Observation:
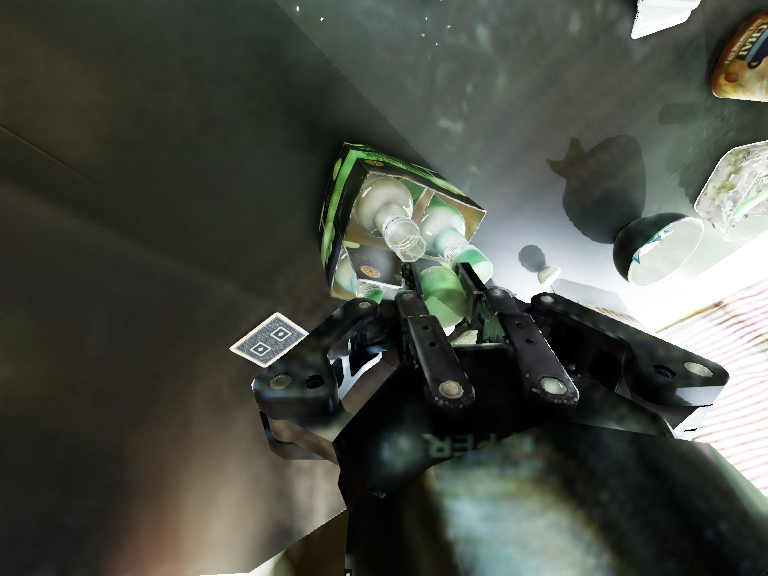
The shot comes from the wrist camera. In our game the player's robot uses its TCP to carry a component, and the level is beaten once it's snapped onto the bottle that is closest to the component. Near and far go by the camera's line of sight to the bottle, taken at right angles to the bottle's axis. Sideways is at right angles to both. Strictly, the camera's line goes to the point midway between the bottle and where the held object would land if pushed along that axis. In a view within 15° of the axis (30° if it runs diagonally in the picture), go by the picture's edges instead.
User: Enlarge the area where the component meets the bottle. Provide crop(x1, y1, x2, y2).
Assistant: crop(370, 220, 500, 350)
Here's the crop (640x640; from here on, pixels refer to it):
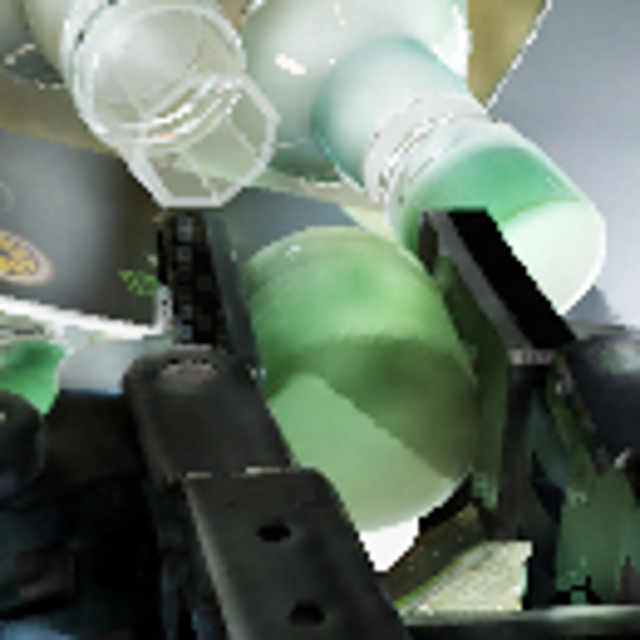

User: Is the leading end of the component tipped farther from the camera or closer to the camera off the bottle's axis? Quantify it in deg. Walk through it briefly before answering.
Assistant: If it were straight, the component would be seen about 44° from end-on
It's seen about 32° from end-on
Its back end leans 44 - 32 = 12° closer to the camera, so its leading end points farther from the camera
Final answer: 12° farther

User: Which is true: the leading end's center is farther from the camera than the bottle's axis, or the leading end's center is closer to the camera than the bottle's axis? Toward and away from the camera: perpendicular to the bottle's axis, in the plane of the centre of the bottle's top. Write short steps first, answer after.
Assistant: Leading end at (325, 324), bottle at (205, 143)
Gap along the axis ≈ 37.8 mm
Pushed straight on, it lands at (211, 158)
Its miss has a component of 15.8 px farther from the camera
Scale that way ≈ 6.15 px/mm
Offset = 15.8 / 6.15 = 2.6 mm
Final answer: Farther

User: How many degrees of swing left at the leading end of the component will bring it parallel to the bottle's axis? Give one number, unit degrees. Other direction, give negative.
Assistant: 9

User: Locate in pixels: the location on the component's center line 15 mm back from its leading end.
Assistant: (348, 398)

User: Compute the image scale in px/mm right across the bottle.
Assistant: 7.7

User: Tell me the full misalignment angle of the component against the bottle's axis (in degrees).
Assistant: 16
